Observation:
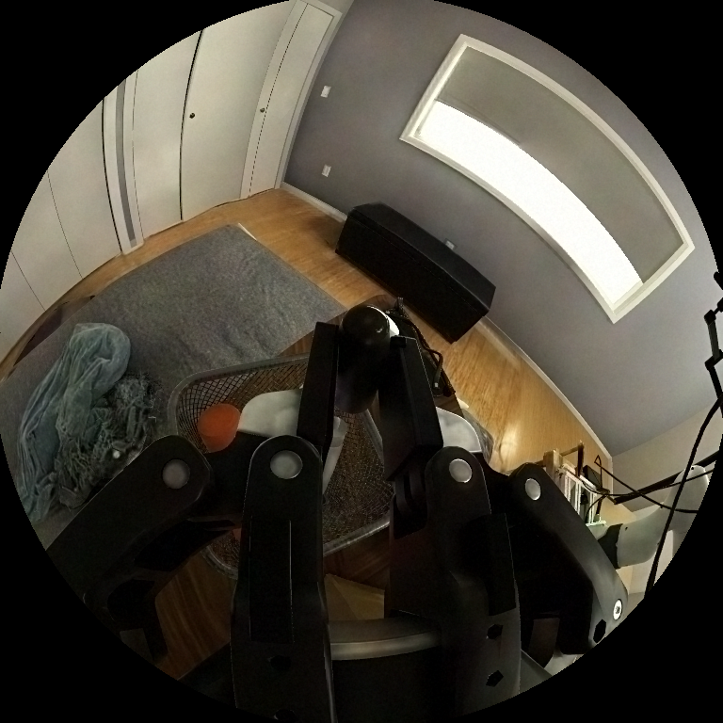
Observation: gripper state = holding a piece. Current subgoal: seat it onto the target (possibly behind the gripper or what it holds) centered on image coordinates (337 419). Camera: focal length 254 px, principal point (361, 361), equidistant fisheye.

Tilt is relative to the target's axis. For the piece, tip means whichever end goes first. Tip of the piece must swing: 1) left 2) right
1

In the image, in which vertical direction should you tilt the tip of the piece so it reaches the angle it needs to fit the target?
Down

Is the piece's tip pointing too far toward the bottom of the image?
No

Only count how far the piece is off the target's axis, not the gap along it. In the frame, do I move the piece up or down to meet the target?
down
